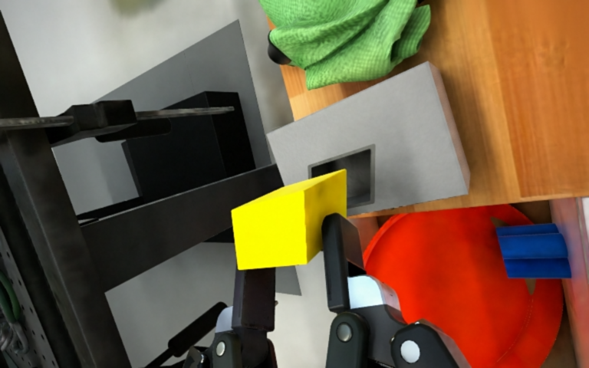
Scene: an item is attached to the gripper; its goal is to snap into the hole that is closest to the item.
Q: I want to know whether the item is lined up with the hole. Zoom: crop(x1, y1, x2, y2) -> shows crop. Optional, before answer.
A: crop(210, 80, 390, 260)
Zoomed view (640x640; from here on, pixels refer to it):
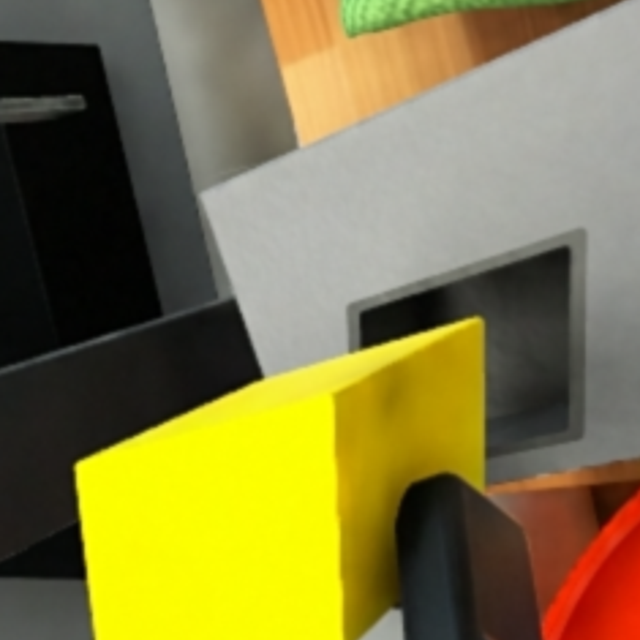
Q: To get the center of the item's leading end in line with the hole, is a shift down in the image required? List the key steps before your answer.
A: Leading end at (366,446), hole at (459,368)
Gap along the axis ≈ 32.8 mm
Pushed straight in, it lands at (455,388)
Its miss has a component of 20.1 px down in the image
Scale that way ≈ 5.55 px/mm
Offset = 20.1 / 5.55 = 3.6 mm
So: no
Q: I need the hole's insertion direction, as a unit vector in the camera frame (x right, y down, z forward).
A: [0.52, -0.24, 0.82]
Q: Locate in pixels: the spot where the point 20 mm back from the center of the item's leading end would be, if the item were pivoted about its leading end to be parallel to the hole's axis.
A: (294,493)
